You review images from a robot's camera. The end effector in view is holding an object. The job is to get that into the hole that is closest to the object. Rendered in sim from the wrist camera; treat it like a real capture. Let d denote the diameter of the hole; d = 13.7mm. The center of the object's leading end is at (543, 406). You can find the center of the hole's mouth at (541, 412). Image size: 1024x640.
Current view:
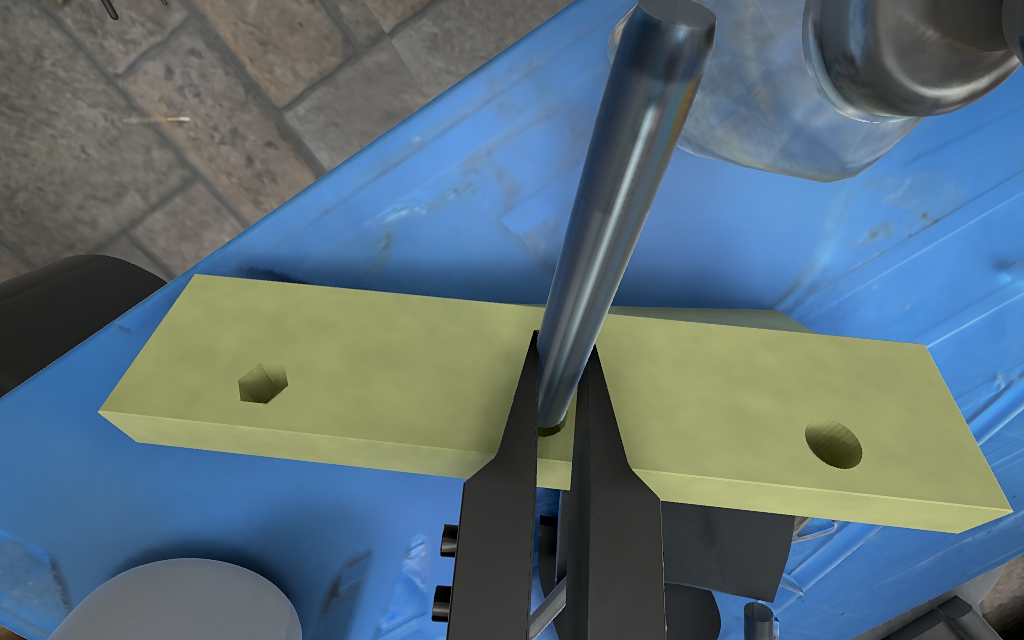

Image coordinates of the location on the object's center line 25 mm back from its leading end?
(562, 350)
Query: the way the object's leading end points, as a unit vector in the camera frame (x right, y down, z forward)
[-0.11, 0.62, 0.78]
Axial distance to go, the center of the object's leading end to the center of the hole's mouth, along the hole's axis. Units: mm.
3.8 mm
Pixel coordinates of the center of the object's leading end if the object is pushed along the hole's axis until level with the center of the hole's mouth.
(542, 413)
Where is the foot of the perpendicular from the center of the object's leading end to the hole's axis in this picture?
(542, 404)
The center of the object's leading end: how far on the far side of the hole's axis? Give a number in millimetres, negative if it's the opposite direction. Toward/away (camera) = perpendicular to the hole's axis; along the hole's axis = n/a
-0.5
